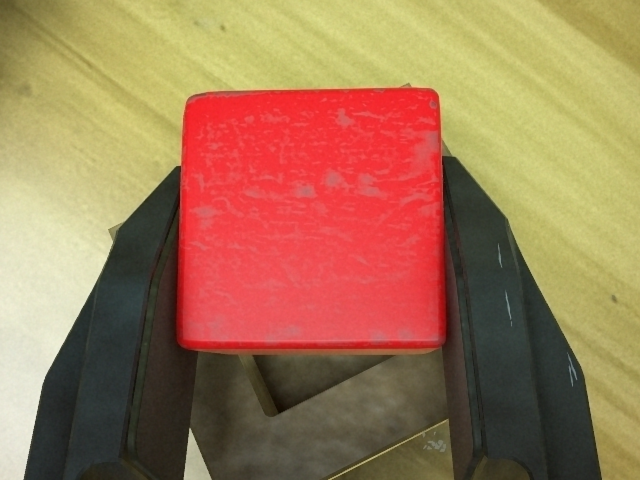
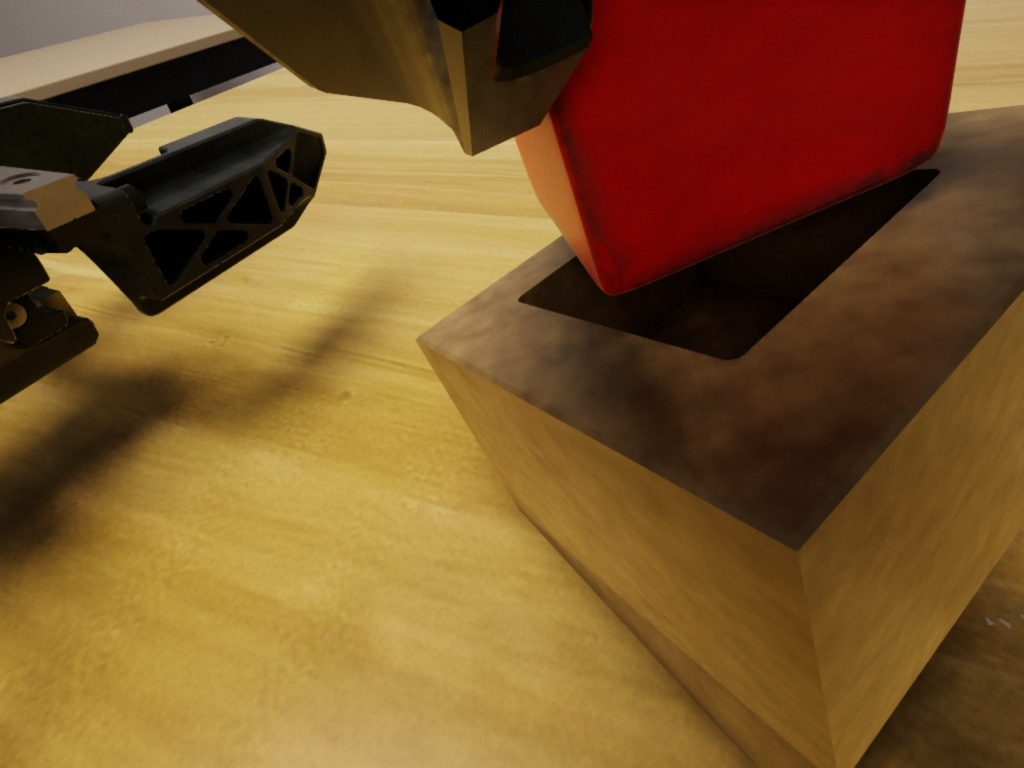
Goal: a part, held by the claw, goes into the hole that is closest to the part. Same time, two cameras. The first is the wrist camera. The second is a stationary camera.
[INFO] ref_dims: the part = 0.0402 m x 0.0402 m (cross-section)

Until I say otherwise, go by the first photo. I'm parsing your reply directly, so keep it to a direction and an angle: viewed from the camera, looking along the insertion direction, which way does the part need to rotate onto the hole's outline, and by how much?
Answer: counterclockwise 26°
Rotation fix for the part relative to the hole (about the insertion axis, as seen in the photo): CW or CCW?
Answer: CCW
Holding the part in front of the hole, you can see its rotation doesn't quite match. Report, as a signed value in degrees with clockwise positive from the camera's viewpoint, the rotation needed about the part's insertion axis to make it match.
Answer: -26 degrees
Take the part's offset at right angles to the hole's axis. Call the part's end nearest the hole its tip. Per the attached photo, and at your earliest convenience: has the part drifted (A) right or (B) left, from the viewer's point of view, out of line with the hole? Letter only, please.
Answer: A
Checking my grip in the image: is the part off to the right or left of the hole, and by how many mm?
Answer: Right, 2.7 mm
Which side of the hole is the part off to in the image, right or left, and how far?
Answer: Right, 2.7 mm
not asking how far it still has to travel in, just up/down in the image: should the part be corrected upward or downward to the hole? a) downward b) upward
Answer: a
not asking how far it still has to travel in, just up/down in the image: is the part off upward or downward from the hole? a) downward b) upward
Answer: b
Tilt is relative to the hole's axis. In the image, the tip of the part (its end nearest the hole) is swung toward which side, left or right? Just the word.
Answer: left
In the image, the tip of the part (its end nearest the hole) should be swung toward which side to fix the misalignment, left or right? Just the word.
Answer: right
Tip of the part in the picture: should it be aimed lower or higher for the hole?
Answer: lower
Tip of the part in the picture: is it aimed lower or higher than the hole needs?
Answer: higher
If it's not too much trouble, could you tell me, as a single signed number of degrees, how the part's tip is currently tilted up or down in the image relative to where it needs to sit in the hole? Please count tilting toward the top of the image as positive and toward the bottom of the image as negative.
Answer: +6°
